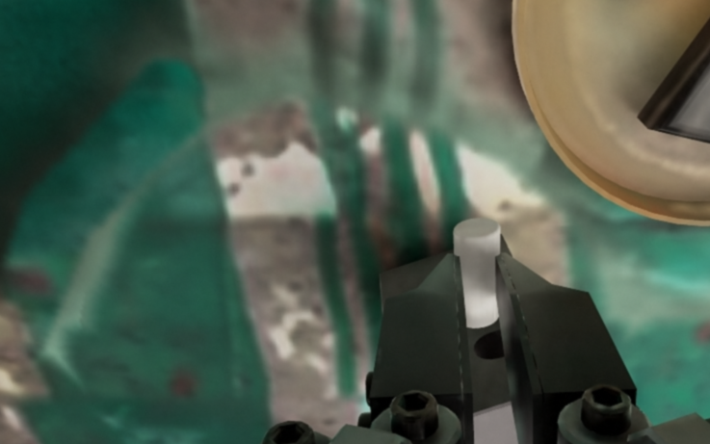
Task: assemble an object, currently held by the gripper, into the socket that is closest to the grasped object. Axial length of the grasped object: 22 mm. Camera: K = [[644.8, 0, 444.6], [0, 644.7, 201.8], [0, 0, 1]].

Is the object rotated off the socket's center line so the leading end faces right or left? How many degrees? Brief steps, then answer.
Leading end at (477, 316)
20 mm back along its center line: (471, 236)
If it were straight, that would be at (452, 239)
The difference has a component of 19.1 px right
At about 4.91 px/mm, that's 19.1 / 4.91 = 3.9 mm
Its back end leans asin(3.9 / 20) = 11° that way, so its leading end points left
=> Left, 11°
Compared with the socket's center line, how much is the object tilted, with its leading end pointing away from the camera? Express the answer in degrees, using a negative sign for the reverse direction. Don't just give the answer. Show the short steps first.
Leading end at (477, 316)
20 mm back along its center line: (471, 236)
If it were straight, that would be at (452, 239)
The difference has a component of 1.8 px closer to the camera
At about 2.29 px/mm, that's 1.8 / 2.29 = 0.8 mm
Its back end leans asin(0.8 / 20) = 2° that way, so its leading end points farther from the camera
=> +2
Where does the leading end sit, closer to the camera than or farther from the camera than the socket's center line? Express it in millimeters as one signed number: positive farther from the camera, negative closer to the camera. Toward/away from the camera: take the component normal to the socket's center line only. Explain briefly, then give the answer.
Leading end at (477, 316), socket at (498, 343)
Gap along the axis ≈ 10.2 mm
Pushed straight in, it lands at (489, 353)
Its miss has a component of 6.5 px closer to the camera
Scale that way ≈ 2.79 px/mm
Offset = 6.5 / 2.79 = 2.3 mm
=> -2.3
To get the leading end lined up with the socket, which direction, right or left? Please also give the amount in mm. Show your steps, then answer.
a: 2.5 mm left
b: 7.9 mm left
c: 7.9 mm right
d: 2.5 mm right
Leading end at (477, 316), socket at (498, 343)
Gap along the axis ≈ 10.2 mm
Pushed straight in, it lands at (489, 353)
Its miss has a component of 11.2 px left
Scale that way ≈ 4.44 px/mm
Offset = 11.2 / 4.44 = 2.5 mm
=> d
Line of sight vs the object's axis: 54°
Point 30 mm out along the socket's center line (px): (462, 231)
